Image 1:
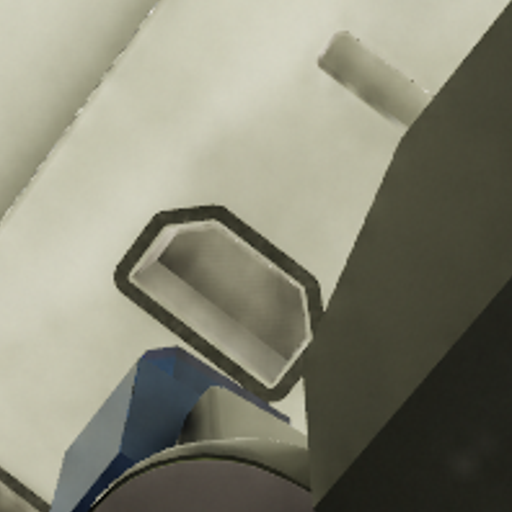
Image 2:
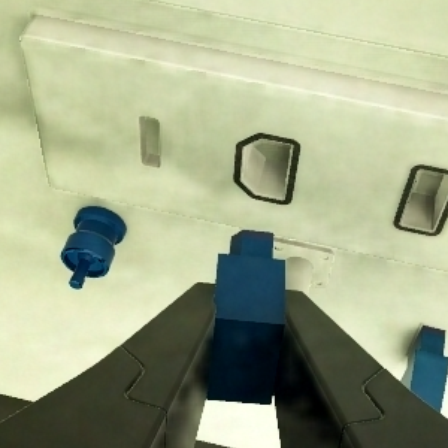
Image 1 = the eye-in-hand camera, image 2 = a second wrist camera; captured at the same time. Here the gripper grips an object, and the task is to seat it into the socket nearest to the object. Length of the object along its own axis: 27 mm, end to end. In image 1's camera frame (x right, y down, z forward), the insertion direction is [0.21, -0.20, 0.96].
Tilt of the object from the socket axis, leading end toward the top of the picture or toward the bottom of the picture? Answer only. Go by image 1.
Up
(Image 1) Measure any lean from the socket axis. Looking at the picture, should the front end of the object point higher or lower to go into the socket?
lower
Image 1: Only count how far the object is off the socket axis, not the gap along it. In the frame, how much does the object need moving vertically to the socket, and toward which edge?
5.5 mm, toward the top edge
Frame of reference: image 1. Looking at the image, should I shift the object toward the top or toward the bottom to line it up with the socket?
Shift it toward the top of the image.
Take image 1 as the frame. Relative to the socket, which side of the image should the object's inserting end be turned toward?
Right
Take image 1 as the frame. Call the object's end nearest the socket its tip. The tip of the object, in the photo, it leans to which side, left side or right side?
left
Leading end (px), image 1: [210, 412]
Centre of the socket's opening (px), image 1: [228, 295]
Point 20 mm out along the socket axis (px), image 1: [191, 331]
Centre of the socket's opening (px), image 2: [265, 169]
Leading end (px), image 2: [248, 262]
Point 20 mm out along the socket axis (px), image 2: [247, 237]
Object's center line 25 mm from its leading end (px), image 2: [243, 357]
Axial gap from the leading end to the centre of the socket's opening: 30.6 mm
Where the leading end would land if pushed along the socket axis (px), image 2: [277, 152]
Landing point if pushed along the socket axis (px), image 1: [264, 347]
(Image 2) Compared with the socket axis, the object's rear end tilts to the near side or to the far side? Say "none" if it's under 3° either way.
Near side
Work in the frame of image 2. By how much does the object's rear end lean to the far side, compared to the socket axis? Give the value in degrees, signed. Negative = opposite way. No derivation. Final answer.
-15
